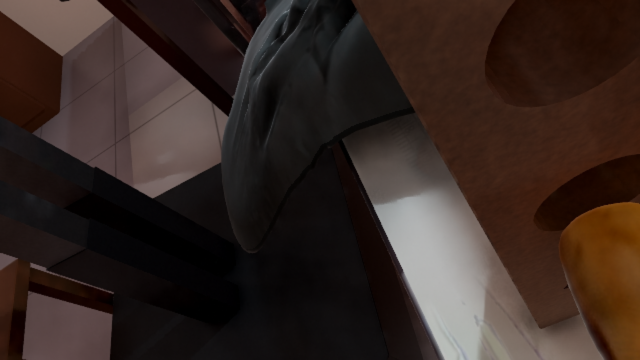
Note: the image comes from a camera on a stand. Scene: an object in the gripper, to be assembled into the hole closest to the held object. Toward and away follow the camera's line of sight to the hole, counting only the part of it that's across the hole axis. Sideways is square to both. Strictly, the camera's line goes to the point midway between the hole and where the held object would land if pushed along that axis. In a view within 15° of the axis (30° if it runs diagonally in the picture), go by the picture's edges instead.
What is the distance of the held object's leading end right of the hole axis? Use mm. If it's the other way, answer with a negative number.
-0.7
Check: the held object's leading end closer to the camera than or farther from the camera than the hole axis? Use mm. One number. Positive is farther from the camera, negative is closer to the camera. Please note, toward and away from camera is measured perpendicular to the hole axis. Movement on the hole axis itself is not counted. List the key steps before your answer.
Leading end at (603, 214), hole at (594, 196)
Gap along the axis ≈ 4.0 mm
Pushed straight in, it lands at (593, 200)
Its miss has a component of 3.7 px farther from the camera
Scale that way ≈ 1.57 px/mm
Offset = 3.7 / 1.57 = 2.4 mm
Final answer: 2.4
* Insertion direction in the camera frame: [-0.23, -0.77, 0.59]
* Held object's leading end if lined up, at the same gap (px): (604, 209)
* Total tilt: 11°
